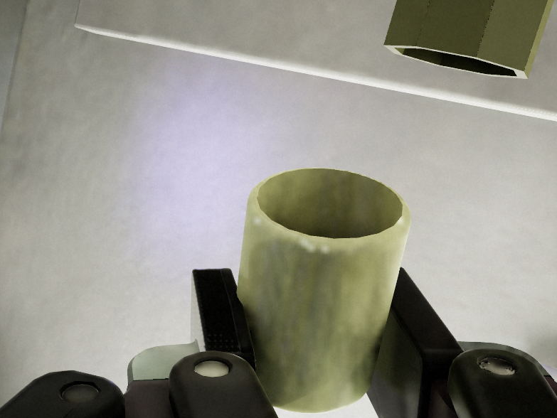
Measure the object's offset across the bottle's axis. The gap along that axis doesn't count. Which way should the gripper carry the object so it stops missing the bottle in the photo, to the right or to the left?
It should carry it to the right.
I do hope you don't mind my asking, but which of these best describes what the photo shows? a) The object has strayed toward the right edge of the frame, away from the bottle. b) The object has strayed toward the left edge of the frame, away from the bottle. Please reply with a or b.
b
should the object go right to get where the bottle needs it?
yes
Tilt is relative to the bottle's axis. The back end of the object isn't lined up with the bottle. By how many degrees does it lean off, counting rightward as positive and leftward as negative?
+6°
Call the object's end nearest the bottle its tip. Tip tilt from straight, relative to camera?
26° toward the camera.
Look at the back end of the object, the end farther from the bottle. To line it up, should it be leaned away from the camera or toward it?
Toward it
